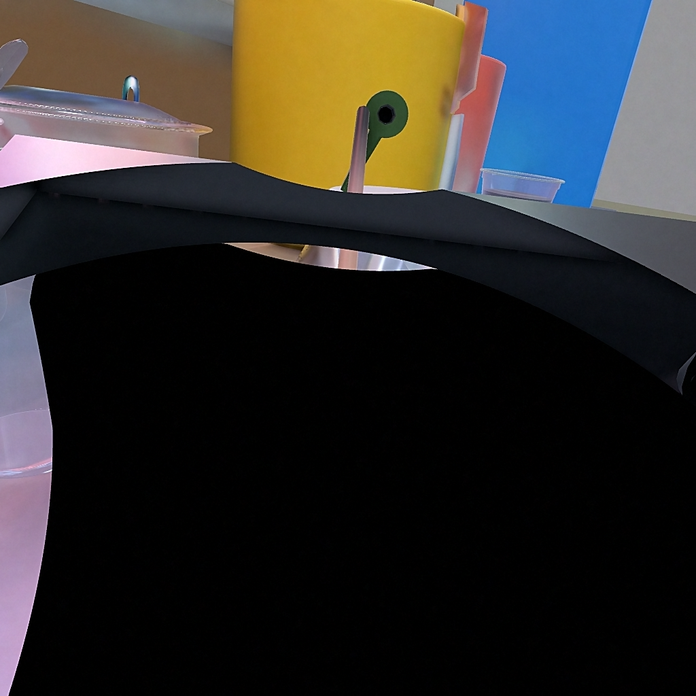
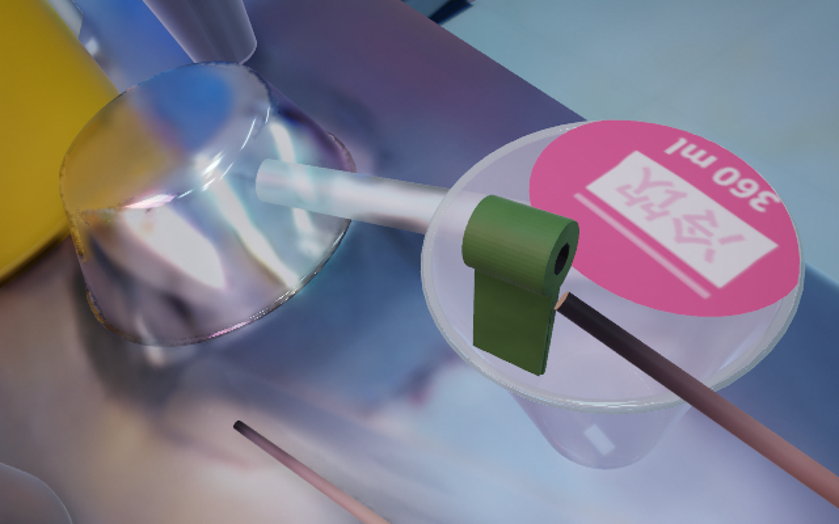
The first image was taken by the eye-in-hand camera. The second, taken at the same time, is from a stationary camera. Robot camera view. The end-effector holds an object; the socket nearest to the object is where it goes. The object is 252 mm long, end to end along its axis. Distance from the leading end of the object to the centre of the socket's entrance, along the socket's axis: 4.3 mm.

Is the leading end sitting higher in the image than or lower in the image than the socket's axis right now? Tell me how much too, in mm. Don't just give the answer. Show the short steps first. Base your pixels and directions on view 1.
Leading end at [363, 111], socket at [386, 114]
Gap along the axis ≈ 4.3 mm
Pushed straight in, it lands at [363, 111]
Its miss has a component of 2.8 px up in the image
Scale that way ≈ 2.78 px/mm
Offset = 2.8 / 2.78 = 1.0 mm
Answer: 1.0 mm higher

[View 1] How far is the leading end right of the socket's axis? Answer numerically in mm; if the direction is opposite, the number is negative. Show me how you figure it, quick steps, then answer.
Leading end at [363, 111], socket at [386, 114]
Gap along the axis ≈ 4.3 mm
Pushed straight in, it lands at [363, 111]
Its miss has a component of 23.3 px left
Scale that way ≈ 2.55 px/mm
Offset = 23.3 / 2.55 = 9.1 mm
Answer: -9.1

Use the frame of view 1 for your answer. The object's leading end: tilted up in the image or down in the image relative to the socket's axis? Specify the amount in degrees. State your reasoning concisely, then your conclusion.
Leading end at [363, 111]
50 mm back along its center line: [355, 193]
If it were straight, that would be at [364, 107]
The difference has a component of 86.1 px down in the image
At about 3.39 px/mm, that's 86.1 / 3.39 = 25.4 mm
Its rear end leans asin(25.4 / 50) = 31° that way, so its leading end points up in the image
Answer: 31 degrees up
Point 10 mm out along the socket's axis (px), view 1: [387, 114]
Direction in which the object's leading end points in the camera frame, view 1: [0.07, -0.80, 0.60]
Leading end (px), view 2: [561, 300]
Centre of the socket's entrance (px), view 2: [561, 259]
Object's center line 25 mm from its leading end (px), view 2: [664, 372]
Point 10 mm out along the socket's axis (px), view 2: [607, 275]
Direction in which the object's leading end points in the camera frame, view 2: [-0.82, -0.57, 0.03]
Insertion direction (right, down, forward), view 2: [-0.80, -0.33, 0.50]
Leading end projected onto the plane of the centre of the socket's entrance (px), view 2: [541, 292]

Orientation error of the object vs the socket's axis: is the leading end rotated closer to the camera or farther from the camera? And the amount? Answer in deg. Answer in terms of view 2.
27 degrees closer

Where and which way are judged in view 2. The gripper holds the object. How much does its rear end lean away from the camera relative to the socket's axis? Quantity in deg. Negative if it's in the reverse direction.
27
